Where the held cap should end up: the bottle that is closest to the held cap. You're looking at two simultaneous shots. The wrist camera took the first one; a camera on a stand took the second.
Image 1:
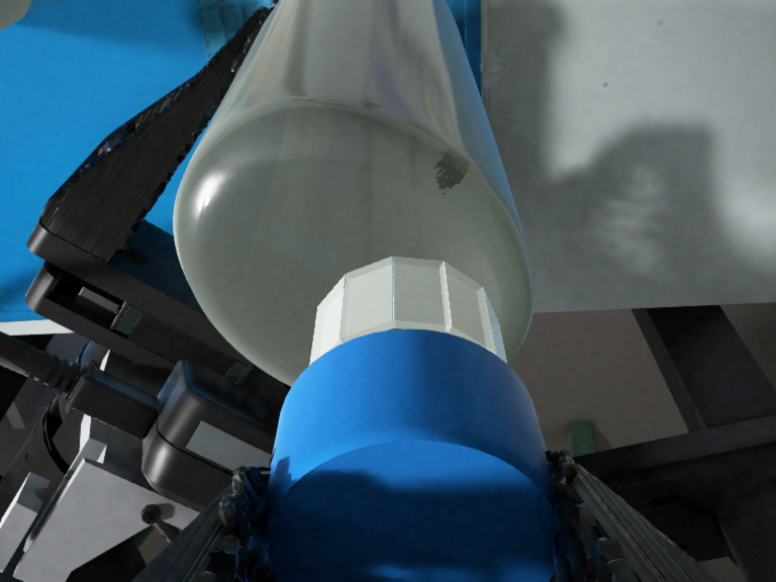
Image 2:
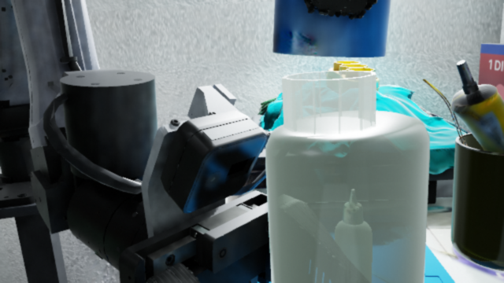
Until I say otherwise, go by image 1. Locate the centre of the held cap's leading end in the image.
(407, 438)

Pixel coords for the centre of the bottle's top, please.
(408, 404)

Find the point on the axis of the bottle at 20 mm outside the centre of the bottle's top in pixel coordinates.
(411, 507)

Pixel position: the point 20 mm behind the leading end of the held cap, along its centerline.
(412, 545)

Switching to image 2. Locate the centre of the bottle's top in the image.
(328, 74)

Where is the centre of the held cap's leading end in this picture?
(327, 53)

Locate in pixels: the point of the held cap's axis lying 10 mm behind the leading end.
(329, 23)

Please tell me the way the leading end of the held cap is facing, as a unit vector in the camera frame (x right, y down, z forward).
[-0.03, 0.97, 0.25]

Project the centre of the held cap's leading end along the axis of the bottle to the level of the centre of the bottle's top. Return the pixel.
(328, 74)

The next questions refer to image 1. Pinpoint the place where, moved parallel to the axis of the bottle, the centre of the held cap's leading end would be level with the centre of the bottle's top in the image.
(406, 404)

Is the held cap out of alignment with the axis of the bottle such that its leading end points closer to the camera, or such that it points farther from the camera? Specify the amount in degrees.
farther, 5°

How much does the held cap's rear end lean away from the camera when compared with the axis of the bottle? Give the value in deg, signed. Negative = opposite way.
-5
